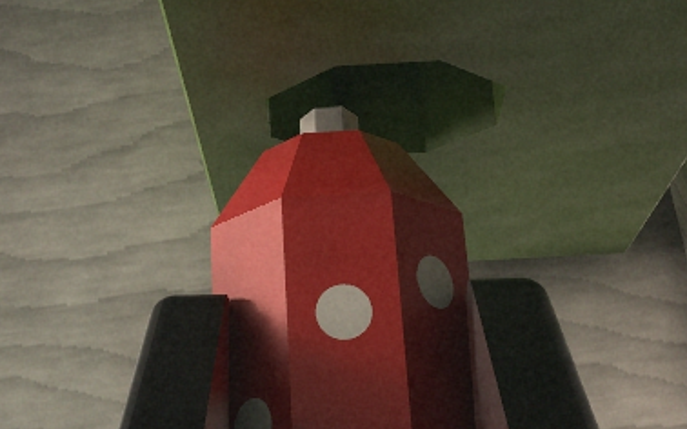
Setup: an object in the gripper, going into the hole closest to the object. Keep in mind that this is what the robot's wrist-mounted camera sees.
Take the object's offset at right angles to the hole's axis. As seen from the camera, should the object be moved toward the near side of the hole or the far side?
far

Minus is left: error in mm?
-5.4 mm

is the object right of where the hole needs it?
no

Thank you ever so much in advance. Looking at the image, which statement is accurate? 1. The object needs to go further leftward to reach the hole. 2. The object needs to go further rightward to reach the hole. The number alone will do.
2
